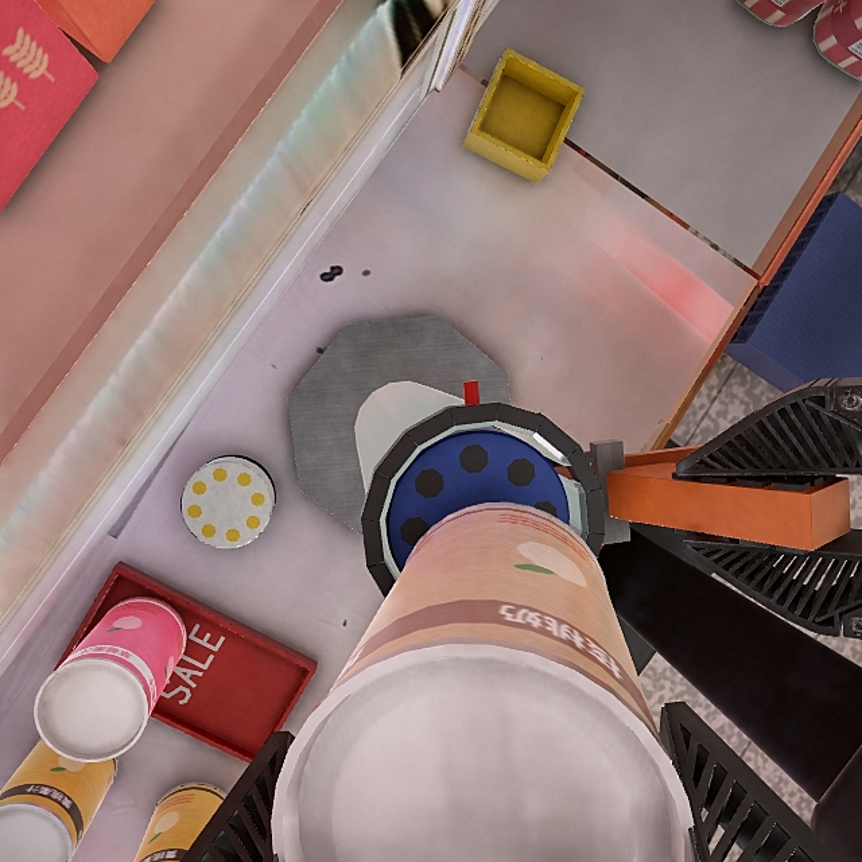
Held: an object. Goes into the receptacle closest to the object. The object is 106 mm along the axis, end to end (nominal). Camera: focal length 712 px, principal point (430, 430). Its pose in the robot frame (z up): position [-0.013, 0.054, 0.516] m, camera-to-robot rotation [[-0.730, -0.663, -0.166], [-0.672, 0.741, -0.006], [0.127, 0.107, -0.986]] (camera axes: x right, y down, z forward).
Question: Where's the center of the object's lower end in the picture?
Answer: (501, 605)
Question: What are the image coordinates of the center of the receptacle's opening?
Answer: (486, 527)
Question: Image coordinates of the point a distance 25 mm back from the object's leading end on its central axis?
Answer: (498, 637)
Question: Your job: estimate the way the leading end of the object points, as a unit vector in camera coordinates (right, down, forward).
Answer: [0.13, -0.09, 0.99]
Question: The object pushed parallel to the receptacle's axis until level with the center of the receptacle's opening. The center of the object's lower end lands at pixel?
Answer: (487, 584)
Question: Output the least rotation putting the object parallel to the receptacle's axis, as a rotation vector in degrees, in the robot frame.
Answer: [9, -12, 0]
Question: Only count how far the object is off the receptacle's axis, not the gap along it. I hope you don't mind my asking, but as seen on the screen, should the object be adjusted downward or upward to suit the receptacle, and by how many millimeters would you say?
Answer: Upward, 18.5 mm
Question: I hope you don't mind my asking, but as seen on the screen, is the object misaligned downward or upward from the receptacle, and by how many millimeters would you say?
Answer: Downward, 18.5 mm
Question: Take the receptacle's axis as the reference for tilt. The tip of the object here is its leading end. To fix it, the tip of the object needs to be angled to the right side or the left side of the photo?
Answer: It needs to be angled to the left side.
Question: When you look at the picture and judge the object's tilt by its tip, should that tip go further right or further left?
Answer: The tip should go further left.
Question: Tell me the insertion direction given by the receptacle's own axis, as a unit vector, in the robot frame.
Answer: [0.00, 0.00, -1.00]
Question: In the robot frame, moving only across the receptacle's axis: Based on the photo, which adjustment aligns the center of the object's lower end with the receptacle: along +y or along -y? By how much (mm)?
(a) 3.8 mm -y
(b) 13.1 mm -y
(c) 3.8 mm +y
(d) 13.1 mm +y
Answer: b
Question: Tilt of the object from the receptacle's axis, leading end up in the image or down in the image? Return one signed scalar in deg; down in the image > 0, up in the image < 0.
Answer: 1
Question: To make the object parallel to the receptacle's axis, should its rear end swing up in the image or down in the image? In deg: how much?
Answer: 1 degree down
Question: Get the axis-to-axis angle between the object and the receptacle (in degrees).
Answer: 15
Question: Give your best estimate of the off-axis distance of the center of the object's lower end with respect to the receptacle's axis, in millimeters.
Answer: 18.5
